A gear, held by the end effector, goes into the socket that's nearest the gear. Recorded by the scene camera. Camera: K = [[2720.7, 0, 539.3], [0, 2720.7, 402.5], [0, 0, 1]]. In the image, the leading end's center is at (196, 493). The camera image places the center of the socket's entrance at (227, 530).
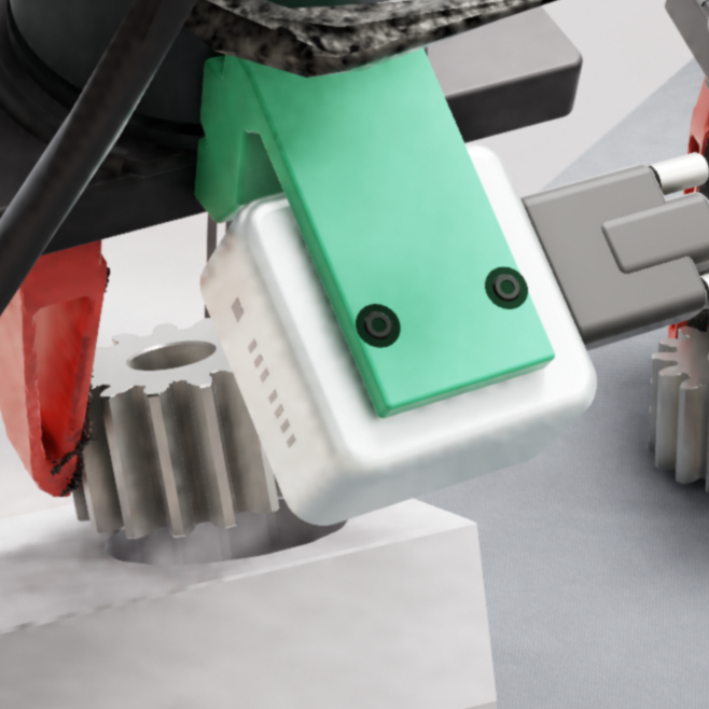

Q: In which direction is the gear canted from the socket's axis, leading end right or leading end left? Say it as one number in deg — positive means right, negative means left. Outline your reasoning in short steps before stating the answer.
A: Leading end at (196, 493)
20 mm back along its center line: (176, 385)
If it were straight, that would be at (181, 381)
The difference has a component of 5.1 px left
At about 5.82 px/mm, that's 5.1 / 5.82 = 0.9 mm
Its back end leans asin(0.9 / 20) = 3° that way, so its leading end points right
So: +3

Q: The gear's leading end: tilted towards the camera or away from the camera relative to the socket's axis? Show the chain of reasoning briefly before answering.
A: If it were straight, the gear would be seen about 77° from end-on
It's seen about 71° from end-on
Its back end leans 77 - 71 = 6° towards the camera, so its leading end points away from the camera
So: Away

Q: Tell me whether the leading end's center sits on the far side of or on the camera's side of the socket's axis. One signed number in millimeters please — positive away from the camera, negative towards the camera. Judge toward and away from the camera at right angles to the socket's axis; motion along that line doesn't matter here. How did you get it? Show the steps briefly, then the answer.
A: Leading end at (196, 493), socket at (227, 530)
Gap along the axis ≈ 5.9 mm
Pushed straight in, it lands at (200, 525)
Its miss has a component of 8.4 px away from the camera
Scale that way ≈ 1.33 px/mm
Offset = 8.4 / 1.33 = 6.3 mm
So: +6.3
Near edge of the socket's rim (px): (231, 560)
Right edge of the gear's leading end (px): (315, 472)
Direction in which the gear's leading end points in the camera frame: [0.13, 0.94, 0.32]
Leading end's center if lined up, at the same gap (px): (222, 497)
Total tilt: 7°
